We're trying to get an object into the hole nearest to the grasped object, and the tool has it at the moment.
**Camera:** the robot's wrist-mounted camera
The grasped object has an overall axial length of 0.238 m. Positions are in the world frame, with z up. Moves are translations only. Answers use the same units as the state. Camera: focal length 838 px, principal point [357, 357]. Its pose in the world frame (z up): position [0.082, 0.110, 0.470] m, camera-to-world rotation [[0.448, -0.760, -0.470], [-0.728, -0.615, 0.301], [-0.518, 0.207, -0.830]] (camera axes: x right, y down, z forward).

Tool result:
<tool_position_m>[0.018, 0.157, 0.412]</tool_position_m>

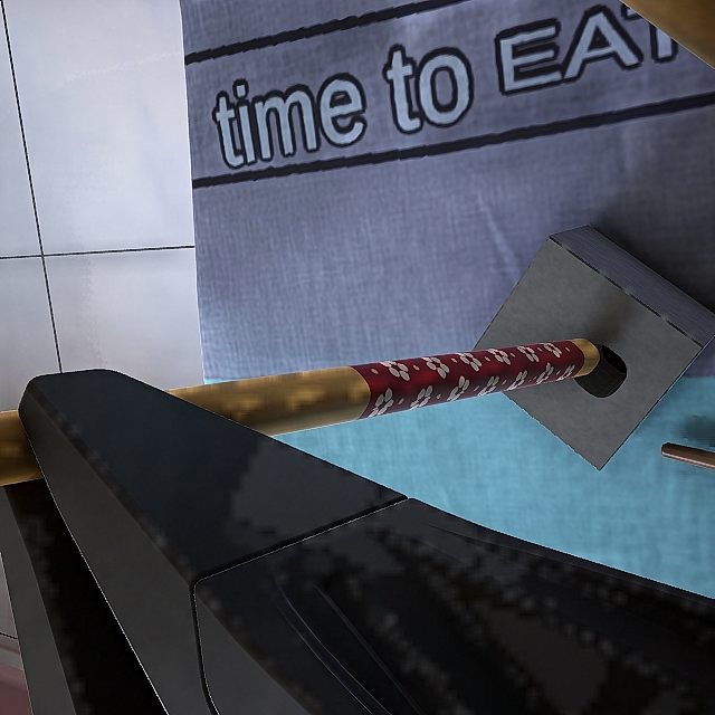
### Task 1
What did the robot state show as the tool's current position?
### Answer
[0.018, 0.157, 0.412]
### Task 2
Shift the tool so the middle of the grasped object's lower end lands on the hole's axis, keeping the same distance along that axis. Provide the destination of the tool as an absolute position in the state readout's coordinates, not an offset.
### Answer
[0.016, 0.153, 0.412]
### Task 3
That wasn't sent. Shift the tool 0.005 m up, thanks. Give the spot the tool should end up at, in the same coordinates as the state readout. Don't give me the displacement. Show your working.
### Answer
Now at [0.018, 0.157, 0.412]
Move by [0.000, 0.000, 0.005]
x: 0.018 + 0.000 = 0.018
y: 0.157 + 0.000 = 0.157
z: 0.412 + 0.005 = 0.417
So: [0.018, 0.157, 0.417]
